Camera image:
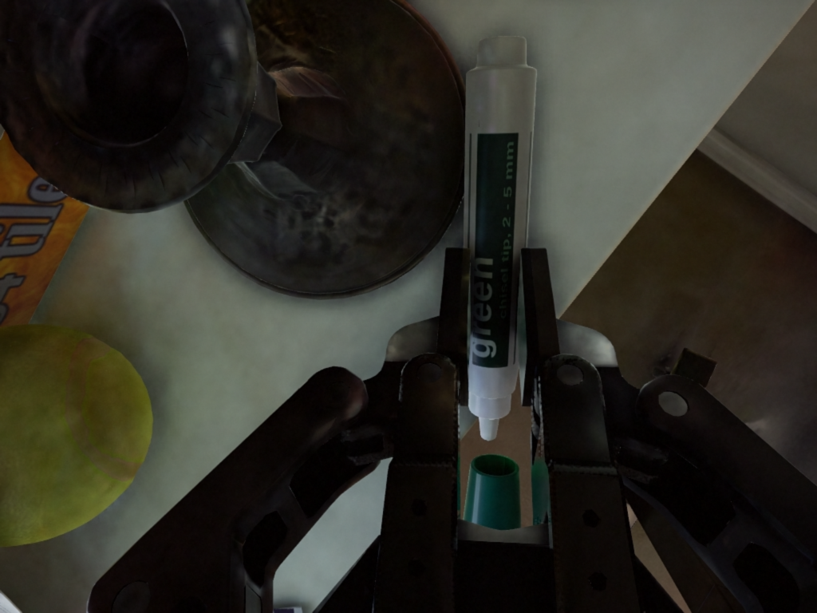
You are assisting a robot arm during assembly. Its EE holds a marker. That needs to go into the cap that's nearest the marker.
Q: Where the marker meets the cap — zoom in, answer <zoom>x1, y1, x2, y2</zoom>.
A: <zoom>430, 350, 590, 510</zoom>
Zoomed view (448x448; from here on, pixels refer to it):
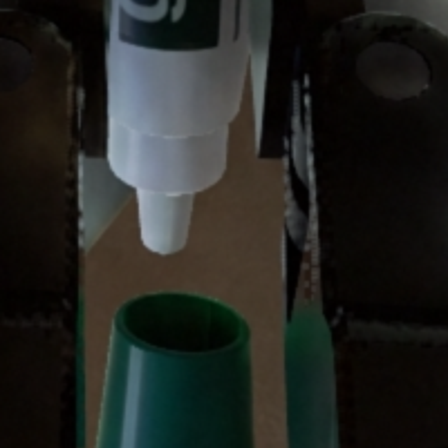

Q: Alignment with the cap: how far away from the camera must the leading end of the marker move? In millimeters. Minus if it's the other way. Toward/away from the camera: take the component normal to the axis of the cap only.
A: -5.0

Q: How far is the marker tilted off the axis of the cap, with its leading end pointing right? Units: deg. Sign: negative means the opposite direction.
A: 0

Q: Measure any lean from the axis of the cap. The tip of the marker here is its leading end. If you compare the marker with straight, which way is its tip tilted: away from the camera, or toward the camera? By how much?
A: Away from the camera, 11 degrees

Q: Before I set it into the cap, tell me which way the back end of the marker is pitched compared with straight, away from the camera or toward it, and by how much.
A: Toward the camera by 11°
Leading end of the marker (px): (163, 254)
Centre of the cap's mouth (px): (181, 322)
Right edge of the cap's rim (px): (242, 328)
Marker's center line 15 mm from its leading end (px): (167, 142)
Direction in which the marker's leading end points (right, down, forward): [0.03, 0.93, 0.36]
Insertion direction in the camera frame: [-0.02, 0.98, 0.19]
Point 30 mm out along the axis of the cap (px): (195, 66)
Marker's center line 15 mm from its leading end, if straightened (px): (169, 131)
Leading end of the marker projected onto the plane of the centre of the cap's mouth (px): (161, 298)
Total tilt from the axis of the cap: 11 degrees
